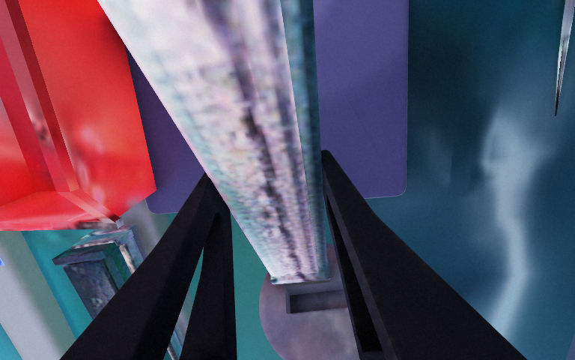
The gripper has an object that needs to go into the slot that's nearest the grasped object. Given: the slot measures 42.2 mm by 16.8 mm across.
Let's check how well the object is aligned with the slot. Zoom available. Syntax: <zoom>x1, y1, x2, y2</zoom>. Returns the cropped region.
<zoom>140, 40, 460, 360</zoom>
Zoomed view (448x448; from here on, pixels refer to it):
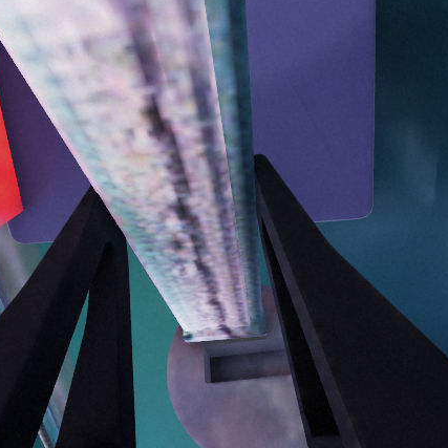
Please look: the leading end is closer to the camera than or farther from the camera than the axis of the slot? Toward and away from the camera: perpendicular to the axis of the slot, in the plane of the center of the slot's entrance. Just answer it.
farther
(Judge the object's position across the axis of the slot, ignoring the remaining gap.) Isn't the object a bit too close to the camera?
No
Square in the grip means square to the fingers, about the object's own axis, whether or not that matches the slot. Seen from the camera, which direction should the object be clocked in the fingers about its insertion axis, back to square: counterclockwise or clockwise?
counterclockwise
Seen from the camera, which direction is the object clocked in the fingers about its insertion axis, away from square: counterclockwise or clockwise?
clockwise
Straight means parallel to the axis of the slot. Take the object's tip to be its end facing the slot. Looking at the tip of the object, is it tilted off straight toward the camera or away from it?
Away
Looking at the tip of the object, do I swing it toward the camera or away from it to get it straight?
Toward
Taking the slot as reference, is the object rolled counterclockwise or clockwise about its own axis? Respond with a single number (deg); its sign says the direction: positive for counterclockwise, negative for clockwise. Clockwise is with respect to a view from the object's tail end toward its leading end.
-1
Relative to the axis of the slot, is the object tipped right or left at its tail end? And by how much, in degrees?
right, 1°
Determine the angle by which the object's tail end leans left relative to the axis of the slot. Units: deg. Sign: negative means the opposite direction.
-1
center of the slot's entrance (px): [247, 359]
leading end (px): [224, 324]
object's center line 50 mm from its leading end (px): [210, 280]
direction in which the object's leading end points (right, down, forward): [0.15, 0.63, 0.76]
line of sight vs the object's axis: 19°
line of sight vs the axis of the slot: 17°
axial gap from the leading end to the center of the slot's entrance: 0.7 cm
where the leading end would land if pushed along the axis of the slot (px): [226, 330]
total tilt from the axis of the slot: 3°
